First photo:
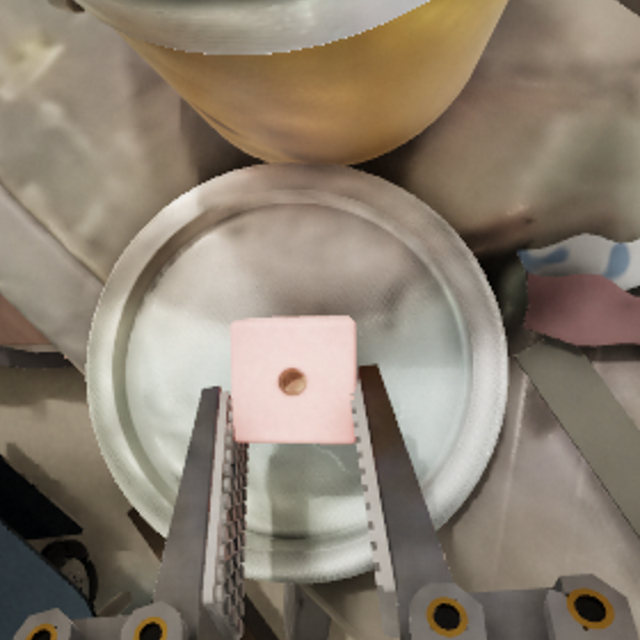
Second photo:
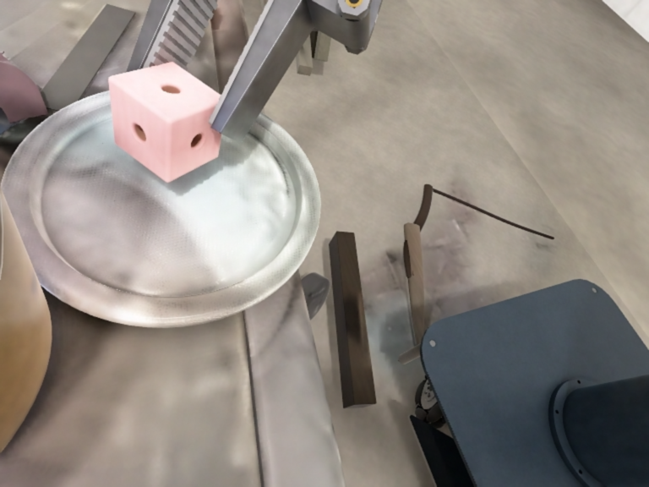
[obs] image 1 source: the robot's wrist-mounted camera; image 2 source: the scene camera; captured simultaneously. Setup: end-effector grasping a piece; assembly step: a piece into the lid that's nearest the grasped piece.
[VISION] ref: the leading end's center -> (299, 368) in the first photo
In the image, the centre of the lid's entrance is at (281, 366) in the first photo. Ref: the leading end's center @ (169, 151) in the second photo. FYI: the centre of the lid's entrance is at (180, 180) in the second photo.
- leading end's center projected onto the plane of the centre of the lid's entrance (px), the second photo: (171, 170)
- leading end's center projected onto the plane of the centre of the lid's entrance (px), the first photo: (303, 370)
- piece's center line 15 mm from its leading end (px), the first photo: (296, 374)
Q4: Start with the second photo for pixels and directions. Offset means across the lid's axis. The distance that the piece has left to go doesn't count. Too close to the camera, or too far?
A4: Too far.
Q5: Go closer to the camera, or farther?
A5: Closer.
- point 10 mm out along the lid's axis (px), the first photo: (277, 365)
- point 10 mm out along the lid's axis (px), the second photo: (179, 165)
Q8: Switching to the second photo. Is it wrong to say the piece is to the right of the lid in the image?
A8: Yes
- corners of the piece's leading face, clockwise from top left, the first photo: (247, 317), (351, 315), (352, 418), (250, 418)
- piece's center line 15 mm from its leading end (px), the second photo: (170, 121)
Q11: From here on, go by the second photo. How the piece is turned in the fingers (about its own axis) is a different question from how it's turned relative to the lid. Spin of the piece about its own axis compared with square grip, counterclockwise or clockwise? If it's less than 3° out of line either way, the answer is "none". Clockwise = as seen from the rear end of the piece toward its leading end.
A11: clockwise
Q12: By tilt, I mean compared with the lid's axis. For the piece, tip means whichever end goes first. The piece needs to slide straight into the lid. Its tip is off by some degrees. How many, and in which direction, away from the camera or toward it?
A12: 8 degrees, toward the camera.
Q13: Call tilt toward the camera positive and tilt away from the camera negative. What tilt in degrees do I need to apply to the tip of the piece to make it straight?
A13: -8°
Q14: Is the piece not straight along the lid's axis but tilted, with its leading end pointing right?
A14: no
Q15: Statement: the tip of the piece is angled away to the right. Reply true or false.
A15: false
